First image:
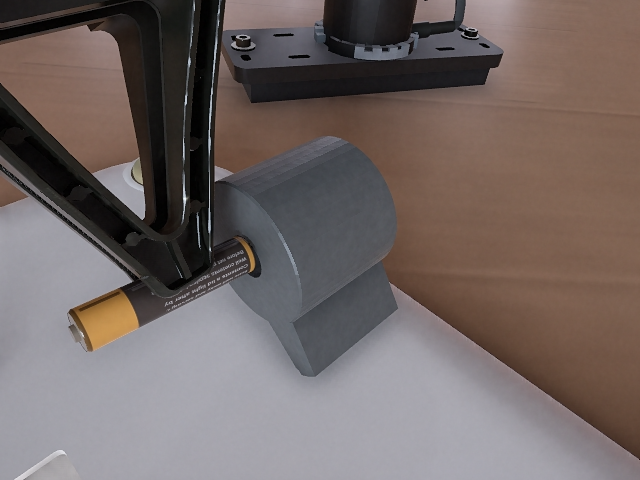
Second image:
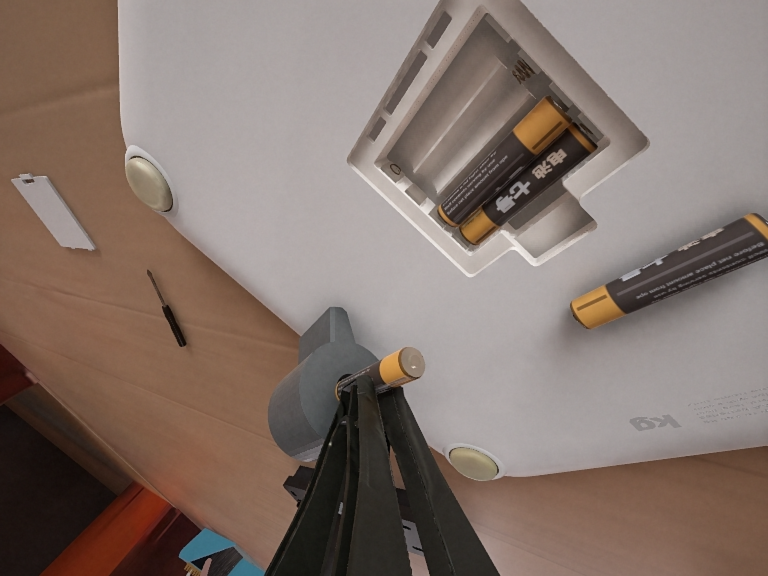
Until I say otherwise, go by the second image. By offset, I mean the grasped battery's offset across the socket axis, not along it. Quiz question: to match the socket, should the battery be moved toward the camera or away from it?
Away from it

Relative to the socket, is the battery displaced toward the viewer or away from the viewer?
Toward the viewer

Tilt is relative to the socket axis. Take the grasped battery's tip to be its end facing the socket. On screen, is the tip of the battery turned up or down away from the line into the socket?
up

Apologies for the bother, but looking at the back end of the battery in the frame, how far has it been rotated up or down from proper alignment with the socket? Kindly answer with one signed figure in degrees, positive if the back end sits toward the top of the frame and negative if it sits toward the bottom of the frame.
-3°

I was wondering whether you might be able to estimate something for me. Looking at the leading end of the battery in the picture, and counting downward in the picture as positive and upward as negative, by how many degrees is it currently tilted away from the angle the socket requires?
-3°

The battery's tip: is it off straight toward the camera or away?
Away, by 3°.

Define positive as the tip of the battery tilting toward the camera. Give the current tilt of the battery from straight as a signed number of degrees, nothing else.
-3

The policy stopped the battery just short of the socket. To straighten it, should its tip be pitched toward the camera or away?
Its tip should be pitched toward the camera.
